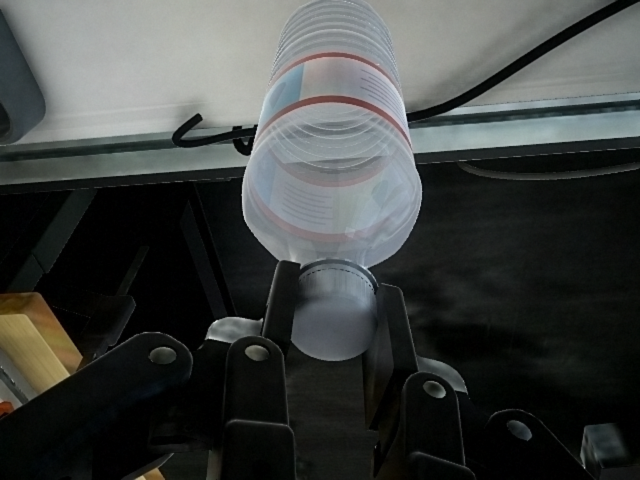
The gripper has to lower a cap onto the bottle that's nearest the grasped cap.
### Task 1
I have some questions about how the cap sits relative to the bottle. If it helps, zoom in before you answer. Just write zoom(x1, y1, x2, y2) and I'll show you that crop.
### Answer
zoom(260, 210, 410, 360)
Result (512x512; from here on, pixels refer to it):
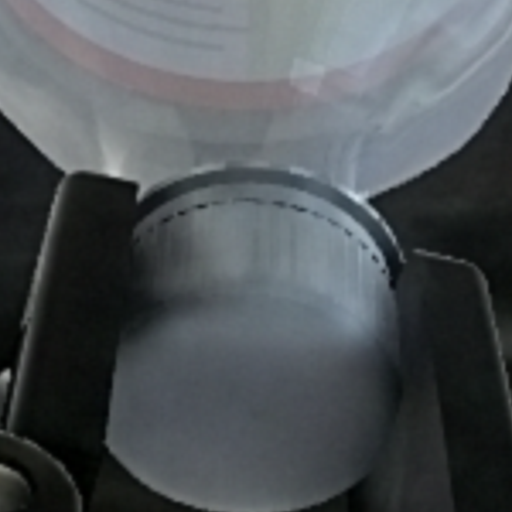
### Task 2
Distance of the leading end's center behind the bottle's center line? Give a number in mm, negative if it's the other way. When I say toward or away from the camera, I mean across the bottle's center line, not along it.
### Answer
+0.1
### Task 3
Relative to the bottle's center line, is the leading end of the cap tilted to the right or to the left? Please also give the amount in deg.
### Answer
1.0° right
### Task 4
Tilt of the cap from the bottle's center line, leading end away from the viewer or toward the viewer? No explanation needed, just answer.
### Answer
away
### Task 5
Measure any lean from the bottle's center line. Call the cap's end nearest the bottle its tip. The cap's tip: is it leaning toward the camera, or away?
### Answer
away
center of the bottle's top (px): (235, 187)
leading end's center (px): (251, 282)
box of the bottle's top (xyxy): [110, 92, 361, 272]
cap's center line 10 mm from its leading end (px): (247, 358)
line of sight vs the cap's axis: 39.8°
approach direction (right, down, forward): [0.03, -0.66, 0.75]
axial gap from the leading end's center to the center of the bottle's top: 12.1 mm
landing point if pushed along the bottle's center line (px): (252, 188)
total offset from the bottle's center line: 1.6 mm
